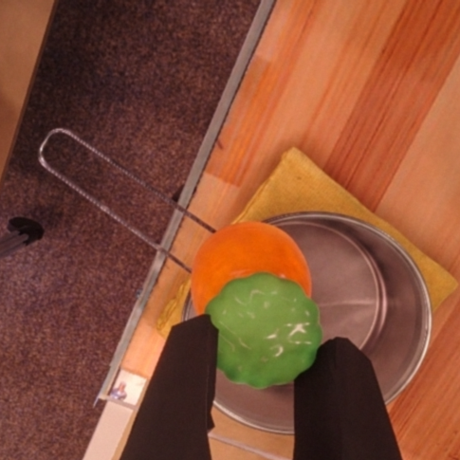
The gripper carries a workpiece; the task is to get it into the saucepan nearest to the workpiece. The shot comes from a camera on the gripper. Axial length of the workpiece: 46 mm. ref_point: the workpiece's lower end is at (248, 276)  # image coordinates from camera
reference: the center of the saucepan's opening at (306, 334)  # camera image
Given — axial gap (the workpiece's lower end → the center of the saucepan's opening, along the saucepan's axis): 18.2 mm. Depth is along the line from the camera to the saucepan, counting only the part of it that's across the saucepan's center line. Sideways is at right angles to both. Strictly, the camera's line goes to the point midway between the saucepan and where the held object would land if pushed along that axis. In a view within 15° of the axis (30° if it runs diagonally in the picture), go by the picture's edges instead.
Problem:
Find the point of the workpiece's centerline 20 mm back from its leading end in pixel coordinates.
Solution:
(254, 302)
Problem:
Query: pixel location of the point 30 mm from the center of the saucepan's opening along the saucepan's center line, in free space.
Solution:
(324, 372)
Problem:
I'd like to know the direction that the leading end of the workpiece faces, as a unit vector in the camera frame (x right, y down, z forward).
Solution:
[-0.05, -0.37, 0.93]
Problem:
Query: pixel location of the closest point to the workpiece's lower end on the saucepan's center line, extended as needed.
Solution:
(316, 355)
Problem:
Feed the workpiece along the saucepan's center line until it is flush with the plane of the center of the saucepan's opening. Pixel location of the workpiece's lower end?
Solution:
(245, 261)
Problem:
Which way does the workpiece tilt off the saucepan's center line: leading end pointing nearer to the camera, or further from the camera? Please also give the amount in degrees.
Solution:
5° nearer
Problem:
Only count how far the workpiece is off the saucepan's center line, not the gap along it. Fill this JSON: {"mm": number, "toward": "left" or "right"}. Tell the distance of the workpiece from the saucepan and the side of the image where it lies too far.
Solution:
{"mm": 11.9, "toward": "left"}
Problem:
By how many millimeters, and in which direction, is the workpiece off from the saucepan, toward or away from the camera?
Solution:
36.1 mm toward the camera
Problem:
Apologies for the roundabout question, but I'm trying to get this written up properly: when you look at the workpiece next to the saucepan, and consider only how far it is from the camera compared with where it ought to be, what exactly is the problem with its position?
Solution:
It's too close to the camera
